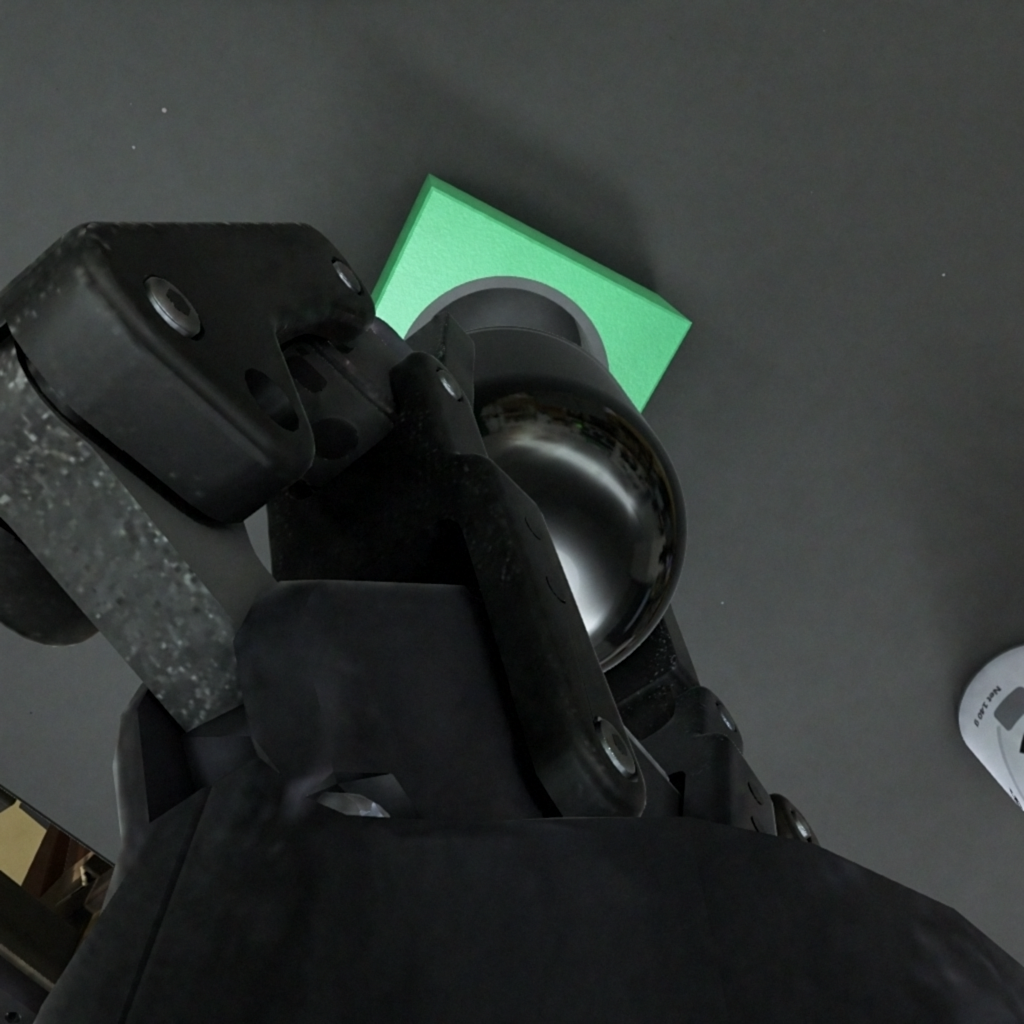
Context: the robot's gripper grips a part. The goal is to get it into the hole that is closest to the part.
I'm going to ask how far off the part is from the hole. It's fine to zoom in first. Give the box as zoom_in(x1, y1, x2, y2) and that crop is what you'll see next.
zoom_in(220, 100, 850, 730)
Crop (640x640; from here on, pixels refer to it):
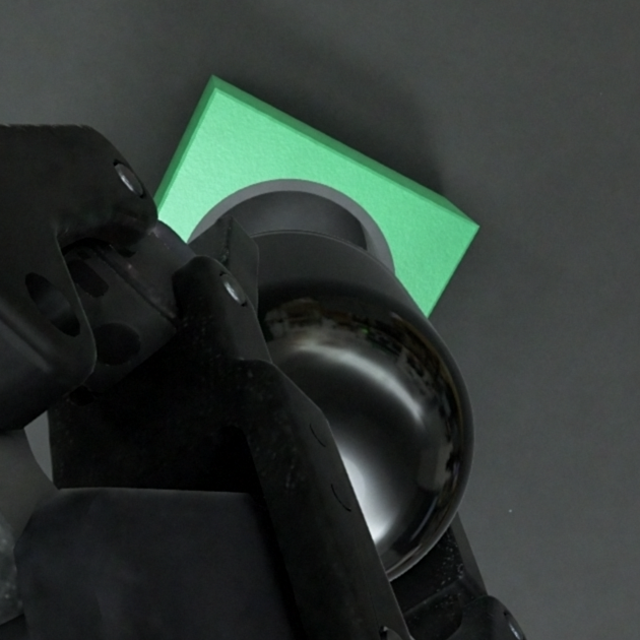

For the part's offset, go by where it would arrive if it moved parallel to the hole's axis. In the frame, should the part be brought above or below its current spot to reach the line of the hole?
Below

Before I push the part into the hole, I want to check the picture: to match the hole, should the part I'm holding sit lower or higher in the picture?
lower

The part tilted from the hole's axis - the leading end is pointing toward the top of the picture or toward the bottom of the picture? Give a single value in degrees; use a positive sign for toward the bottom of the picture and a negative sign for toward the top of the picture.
0
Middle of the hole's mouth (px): [286, 289]
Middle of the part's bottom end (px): [286, 371]
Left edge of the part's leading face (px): [142, 375]
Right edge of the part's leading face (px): [427, 366]
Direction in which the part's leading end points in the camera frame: [-0.10, -0.37, 0.93]
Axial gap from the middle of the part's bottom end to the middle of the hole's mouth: 97.6 mm
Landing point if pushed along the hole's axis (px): [256, 252]
